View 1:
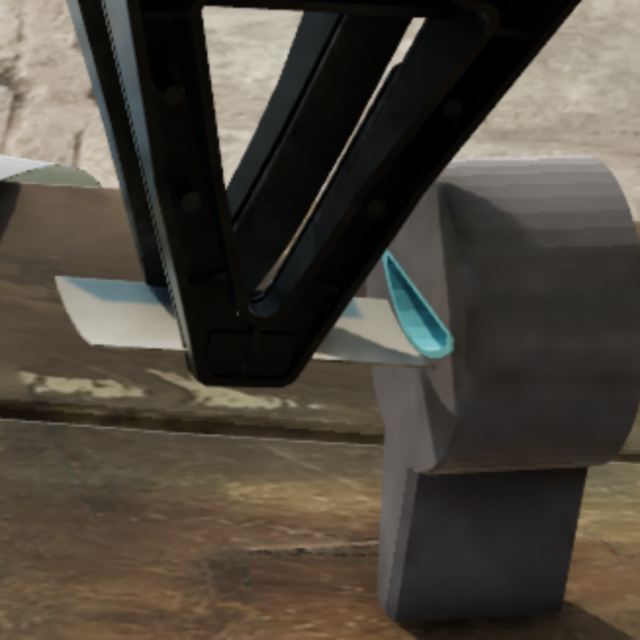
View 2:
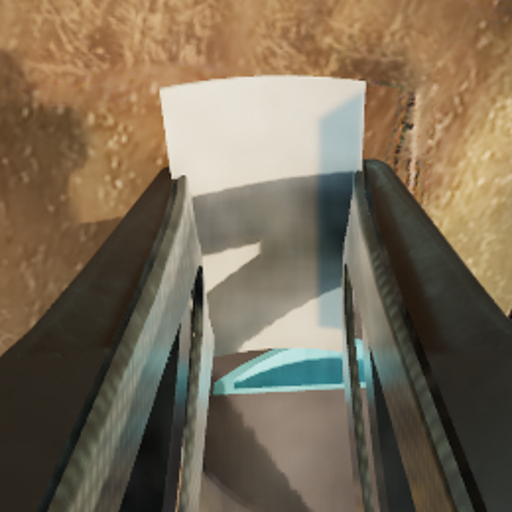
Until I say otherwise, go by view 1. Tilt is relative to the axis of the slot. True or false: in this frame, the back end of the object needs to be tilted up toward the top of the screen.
False
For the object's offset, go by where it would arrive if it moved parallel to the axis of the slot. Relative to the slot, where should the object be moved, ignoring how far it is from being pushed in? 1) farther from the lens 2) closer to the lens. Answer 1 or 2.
1
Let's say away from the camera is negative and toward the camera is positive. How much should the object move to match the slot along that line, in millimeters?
-7 mm
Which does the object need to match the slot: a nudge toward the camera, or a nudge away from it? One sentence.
It needs a nudge away from the camera.
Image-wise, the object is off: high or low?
Low
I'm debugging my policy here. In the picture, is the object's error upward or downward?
Downward
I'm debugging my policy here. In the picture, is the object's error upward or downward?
Downward
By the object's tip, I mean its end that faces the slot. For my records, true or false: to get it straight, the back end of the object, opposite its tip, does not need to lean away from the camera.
False
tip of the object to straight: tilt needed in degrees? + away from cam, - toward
-2.9°
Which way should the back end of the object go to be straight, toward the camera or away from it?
Away from the camera, by 2.9°.
